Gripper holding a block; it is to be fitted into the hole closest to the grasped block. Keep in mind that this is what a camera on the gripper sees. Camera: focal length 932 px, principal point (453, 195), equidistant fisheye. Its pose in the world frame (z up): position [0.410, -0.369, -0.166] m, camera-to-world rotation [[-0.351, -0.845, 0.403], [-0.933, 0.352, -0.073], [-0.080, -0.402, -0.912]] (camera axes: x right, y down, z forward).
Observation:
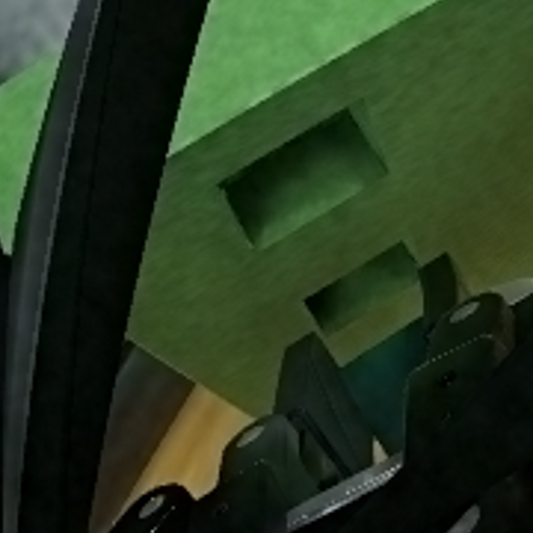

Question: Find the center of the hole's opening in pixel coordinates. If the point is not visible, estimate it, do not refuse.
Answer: (365, 289)

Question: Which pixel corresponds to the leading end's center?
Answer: (401, 348)

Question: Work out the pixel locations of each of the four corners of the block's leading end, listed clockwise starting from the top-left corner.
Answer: (334, 370), (444, 300), (461, 328), (364, 391)

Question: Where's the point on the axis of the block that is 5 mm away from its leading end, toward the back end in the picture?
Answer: (414, 368)

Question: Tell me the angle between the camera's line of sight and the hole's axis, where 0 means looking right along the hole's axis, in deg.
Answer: 70°

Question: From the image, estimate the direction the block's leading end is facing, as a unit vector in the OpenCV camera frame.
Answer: [-0.53, -0.76, 0.37]

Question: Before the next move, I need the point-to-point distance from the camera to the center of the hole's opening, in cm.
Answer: 20.6 cm

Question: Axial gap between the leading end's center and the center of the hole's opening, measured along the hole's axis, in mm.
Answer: 18.4 mm

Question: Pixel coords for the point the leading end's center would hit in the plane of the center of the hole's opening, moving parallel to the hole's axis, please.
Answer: (357, 277)

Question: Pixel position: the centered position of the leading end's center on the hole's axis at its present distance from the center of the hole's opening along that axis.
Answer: (408, 358)

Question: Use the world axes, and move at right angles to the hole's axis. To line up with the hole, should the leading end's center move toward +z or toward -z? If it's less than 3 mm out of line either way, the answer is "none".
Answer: -z

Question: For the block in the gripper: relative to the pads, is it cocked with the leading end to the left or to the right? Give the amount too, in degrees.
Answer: Can't tell exactly from this view: probably between 21° left and 6° right. A closer look or another angle would help.

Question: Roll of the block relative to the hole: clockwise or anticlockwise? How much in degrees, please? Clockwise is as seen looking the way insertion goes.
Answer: anticlockwise, 4°

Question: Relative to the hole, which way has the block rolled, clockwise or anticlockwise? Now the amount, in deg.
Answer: anticlockwise, 4°

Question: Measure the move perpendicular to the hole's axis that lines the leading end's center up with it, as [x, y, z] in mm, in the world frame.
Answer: [0.0, -0.2, -8.6]

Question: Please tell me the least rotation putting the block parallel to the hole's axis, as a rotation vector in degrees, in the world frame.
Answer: [0, 1, 0]

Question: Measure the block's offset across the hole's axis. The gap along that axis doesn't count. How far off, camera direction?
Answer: 8.6 mm too close to the camera.

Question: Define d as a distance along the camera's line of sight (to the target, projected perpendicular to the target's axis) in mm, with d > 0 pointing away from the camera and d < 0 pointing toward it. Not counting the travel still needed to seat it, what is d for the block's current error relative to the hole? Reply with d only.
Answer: -8.6
